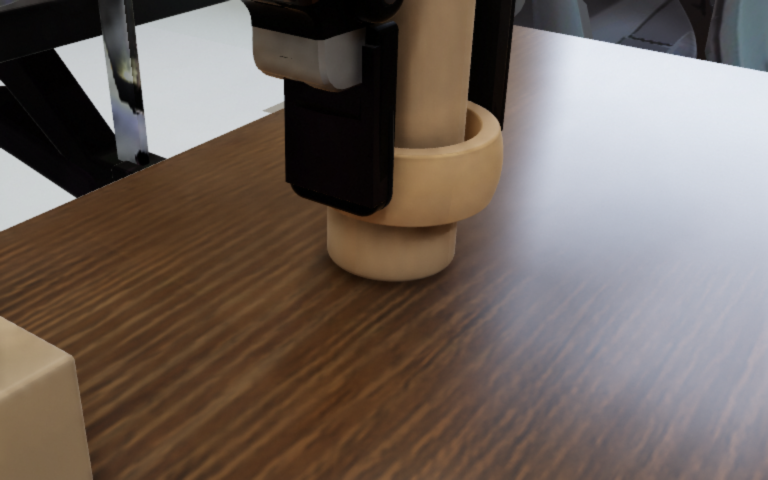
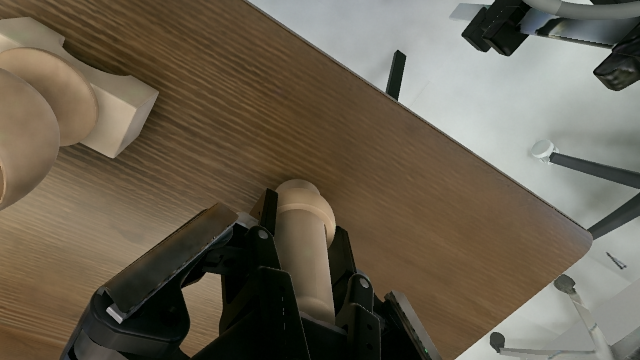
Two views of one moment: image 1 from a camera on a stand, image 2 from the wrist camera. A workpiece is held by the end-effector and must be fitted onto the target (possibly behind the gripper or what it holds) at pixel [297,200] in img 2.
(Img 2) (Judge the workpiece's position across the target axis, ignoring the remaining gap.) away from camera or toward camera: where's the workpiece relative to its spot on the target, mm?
away from camera, 1.9 mm
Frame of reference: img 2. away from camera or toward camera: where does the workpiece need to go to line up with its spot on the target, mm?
toward camera, 1.9 mm
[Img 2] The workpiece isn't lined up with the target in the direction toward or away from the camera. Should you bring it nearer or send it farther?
Nearer
